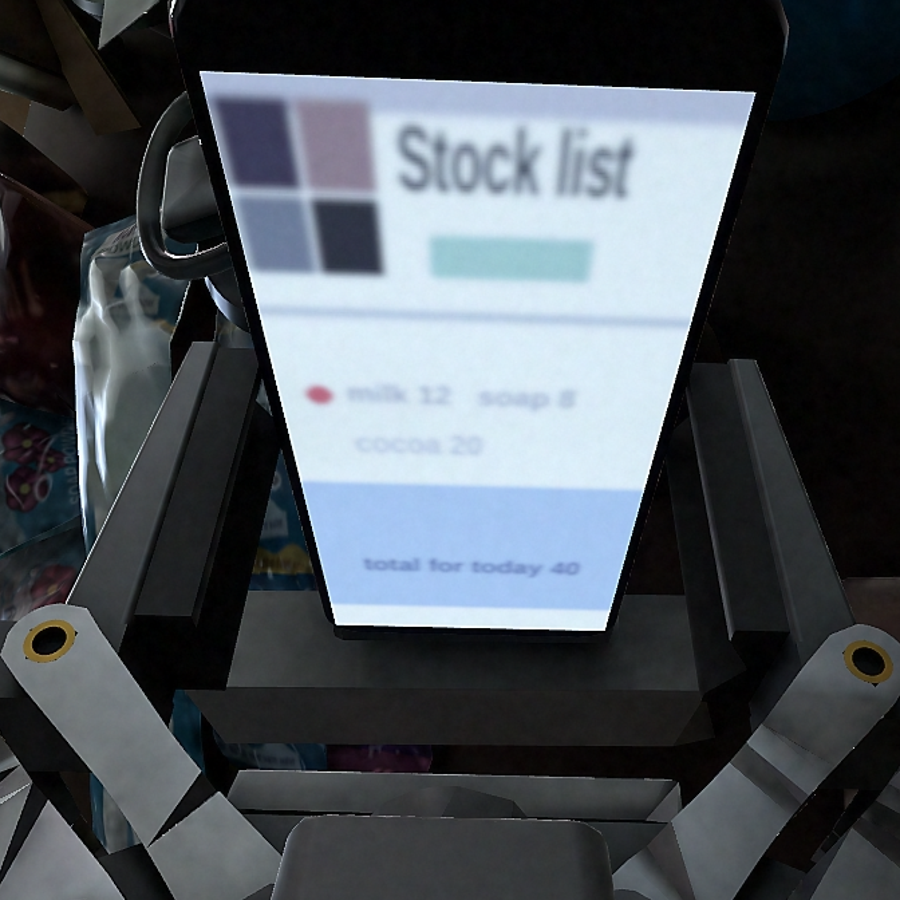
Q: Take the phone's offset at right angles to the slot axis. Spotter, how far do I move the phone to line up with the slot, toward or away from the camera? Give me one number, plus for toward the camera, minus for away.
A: -1.6 mm

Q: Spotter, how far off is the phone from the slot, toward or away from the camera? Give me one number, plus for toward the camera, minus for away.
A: +1.6 mm

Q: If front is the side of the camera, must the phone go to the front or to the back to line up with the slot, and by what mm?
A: To the back, 1.6 mm.

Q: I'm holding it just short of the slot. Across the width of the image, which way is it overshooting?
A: To the left.

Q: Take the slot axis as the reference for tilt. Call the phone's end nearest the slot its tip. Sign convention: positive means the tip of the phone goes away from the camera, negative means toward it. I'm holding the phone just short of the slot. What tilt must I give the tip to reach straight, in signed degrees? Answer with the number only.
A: 4

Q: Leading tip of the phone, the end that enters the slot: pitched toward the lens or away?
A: Toward the lens
